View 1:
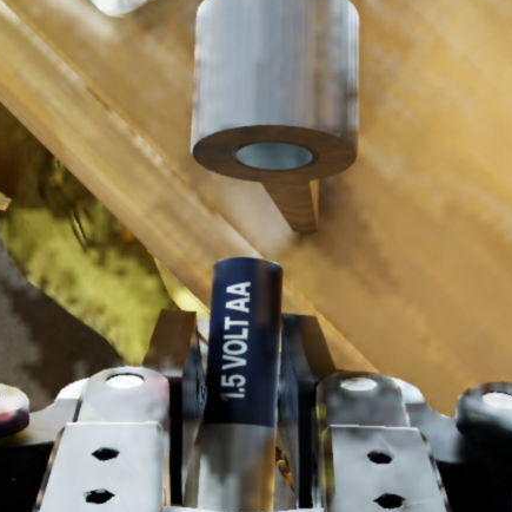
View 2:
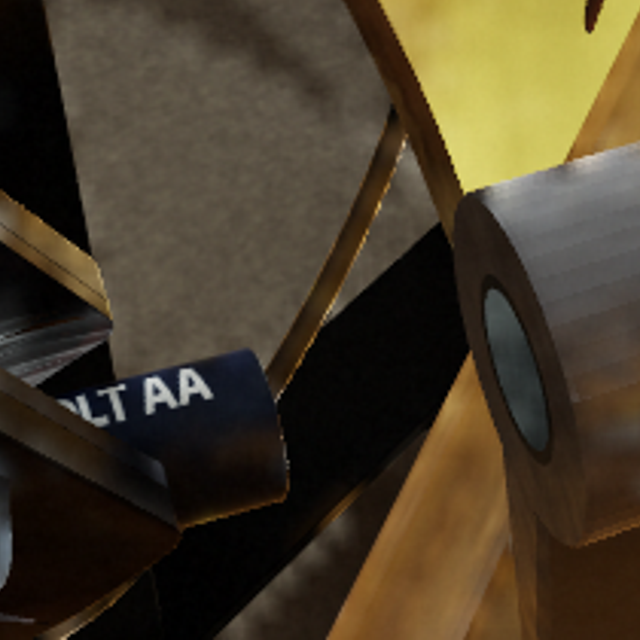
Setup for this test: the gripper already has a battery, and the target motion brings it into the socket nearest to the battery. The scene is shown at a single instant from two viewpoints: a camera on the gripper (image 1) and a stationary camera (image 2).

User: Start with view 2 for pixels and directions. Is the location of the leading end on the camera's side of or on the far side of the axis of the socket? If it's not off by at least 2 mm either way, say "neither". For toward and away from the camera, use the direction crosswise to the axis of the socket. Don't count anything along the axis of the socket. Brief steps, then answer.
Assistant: View 2: leading end at (270, 422), socket at (515, 369)
View 1: leading end at (248, 265), socket at (274, 156)
Let g be the gap along the axis, d the offset away from view 2's camera, and s the offset downward in view 2
s ≈ -2.3 mm
In view 2 it looks 22.5 mm out along the axis: 0.97 g + 0.23 d = 22.5
In view 1 it looks -4.6 mm across the axis (right is positive): -0.56 d + 0.83 s = -4.6
Solving: g = 22.1 mm, d = 4.8 mm
=> Far side

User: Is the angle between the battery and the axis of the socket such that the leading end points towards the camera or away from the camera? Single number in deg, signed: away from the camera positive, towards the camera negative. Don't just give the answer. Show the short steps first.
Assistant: If it were straight, the battery would be seen about 83° from end-on
It's seen about 81° from end-on
Its tail end leans 83 - 81 = 2° towards the camera, so its leading end points away from the camera
=> +2

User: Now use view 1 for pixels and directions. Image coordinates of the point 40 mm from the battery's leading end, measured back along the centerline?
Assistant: (237, 468)

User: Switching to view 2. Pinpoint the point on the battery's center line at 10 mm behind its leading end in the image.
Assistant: (160, 451)

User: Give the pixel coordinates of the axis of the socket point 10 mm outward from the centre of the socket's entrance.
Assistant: (412, 403)

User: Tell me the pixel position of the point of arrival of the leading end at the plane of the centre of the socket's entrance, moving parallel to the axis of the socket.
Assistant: (497, 349)

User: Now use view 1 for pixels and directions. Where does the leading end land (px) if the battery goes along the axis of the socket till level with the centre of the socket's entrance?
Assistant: (251, 160)
